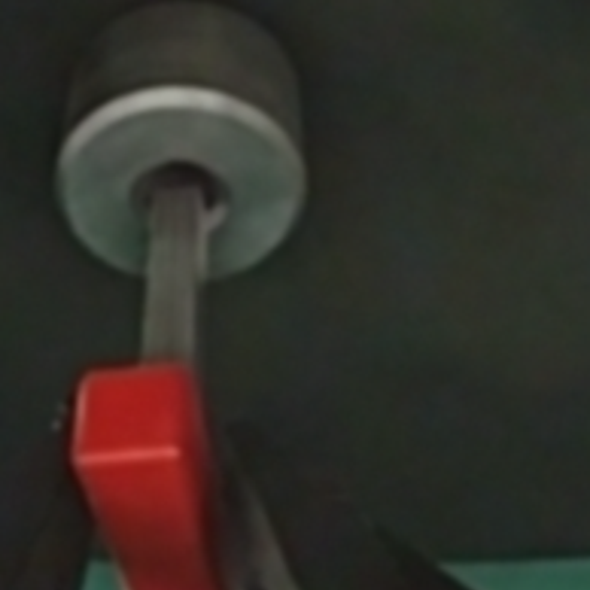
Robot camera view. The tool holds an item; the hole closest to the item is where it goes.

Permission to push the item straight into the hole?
Yes. It's lined up and straight, so guide it straight in.
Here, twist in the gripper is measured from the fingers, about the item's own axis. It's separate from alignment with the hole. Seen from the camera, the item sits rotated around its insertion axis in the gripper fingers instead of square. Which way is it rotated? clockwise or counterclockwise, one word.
counterclockwise
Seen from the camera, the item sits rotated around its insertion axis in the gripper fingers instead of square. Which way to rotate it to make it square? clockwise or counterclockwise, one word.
clockwise
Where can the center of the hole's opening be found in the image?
[179, 199]
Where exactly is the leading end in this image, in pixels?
[180, 203]
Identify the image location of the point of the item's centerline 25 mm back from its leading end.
[175, 304]
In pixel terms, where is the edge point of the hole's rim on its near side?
[181, 161]
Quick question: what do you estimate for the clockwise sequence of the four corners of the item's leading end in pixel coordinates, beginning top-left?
[153, 188], [199, 182], [207, 218], [162, 223]
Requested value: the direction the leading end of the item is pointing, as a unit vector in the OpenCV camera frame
[0.02, -0.60, 0.80]
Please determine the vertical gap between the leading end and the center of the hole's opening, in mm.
1.0 mm
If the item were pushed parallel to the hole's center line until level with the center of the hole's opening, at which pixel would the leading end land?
[180, 199]
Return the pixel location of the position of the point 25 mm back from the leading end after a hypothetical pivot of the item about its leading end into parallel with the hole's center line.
[175, 306]
